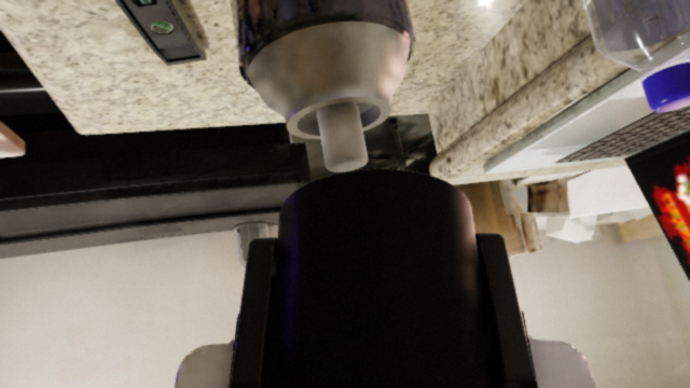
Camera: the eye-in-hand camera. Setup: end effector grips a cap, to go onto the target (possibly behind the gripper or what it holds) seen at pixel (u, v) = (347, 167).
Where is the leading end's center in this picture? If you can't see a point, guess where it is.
(374, 219)
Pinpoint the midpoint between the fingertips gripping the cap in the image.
(374, 246)
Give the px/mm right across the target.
3.6
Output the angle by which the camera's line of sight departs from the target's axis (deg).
74
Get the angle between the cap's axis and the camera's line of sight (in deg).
63
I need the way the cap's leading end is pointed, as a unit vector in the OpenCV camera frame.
[0.00, -0.86, 0.50]
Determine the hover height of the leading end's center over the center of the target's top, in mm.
16
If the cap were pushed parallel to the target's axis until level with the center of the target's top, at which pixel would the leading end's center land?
(364, 164)
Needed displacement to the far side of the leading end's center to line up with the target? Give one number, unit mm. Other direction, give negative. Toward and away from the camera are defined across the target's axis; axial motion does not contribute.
-1
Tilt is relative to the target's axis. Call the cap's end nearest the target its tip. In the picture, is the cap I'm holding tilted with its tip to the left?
No
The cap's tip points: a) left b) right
b
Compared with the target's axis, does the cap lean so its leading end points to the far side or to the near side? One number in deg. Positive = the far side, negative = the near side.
+18
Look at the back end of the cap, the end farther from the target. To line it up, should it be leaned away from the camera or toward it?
Away
